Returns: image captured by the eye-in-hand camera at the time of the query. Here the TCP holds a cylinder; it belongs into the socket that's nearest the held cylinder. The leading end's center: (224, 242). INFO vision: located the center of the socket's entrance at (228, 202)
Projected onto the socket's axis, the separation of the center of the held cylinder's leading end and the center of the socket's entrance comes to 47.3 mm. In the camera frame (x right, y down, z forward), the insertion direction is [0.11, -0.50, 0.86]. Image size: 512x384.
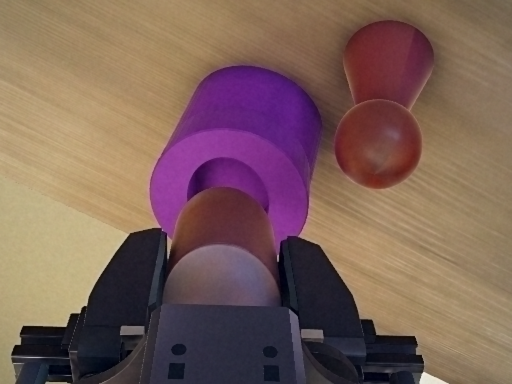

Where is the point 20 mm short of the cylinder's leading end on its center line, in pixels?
(223, 273)

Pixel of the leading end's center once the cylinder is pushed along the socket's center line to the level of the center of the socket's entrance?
(242, 176)

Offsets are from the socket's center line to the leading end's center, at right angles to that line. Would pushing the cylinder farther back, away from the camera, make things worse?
No

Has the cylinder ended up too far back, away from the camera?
No

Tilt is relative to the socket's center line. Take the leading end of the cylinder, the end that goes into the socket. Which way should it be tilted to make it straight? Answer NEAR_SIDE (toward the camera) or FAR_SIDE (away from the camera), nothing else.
NEAR_SIDE

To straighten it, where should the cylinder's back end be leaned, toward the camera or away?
It should be leaned away from the camera.

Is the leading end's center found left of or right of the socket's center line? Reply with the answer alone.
right

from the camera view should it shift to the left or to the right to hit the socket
to the left
